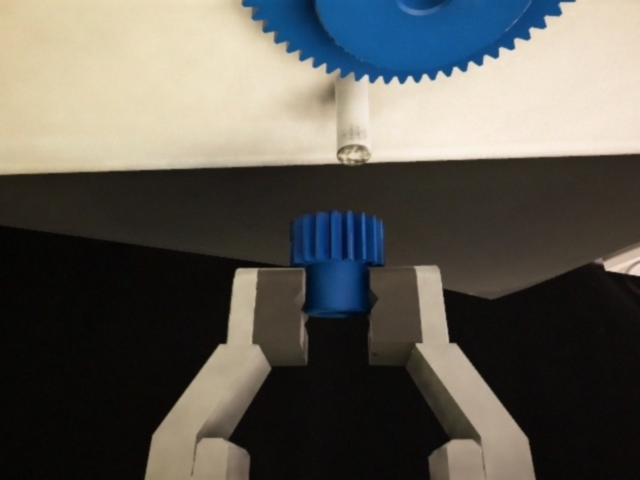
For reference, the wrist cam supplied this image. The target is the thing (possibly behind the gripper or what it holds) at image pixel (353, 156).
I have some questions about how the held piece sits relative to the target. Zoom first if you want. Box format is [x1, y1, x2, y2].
[260, 90, 530, 360]
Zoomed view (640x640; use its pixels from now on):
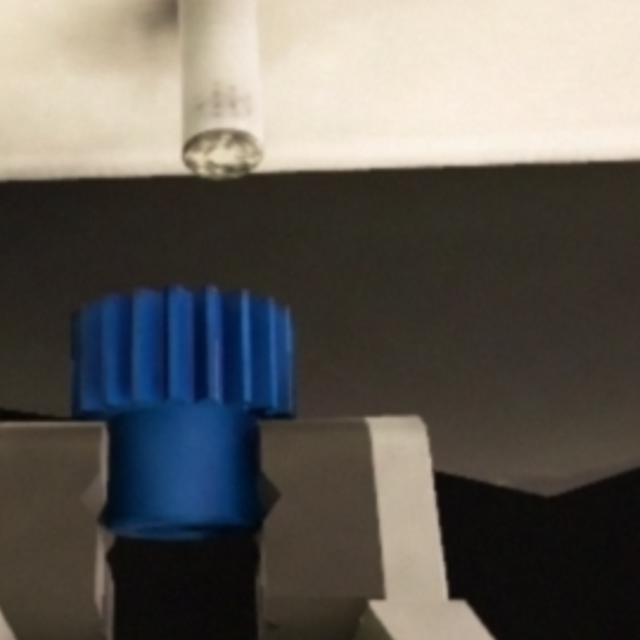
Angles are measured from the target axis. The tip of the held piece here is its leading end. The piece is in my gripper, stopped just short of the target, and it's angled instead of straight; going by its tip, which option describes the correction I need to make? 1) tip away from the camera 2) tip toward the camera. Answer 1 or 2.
1
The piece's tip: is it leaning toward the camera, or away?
toward
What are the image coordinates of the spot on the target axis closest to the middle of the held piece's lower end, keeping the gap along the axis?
[226, 259]
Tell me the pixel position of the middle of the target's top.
[222, 158]
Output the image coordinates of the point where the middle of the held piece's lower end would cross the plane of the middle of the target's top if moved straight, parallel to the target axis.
[179, 225]
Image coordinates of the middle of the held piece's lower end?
[181, 319]
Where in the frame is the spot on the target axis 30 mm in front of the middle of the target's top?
[234, 463]
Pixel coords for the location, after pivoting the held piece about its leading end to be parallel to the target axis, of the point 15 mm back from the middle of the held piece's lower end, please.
[184, 463]
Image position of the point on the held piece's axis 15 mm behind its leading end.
[182, 470]
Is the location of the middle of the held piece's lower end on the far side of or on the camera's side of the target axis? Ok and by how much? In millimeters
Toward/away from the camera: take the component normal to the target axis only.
12 mm to the far side
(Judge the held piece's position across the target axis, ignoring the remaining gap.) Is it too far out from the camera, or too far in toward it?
Too far out from the camera, 12 mm.
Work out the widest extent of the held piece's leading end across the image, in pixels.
219
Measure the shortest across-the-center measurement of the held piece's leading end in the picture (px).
66
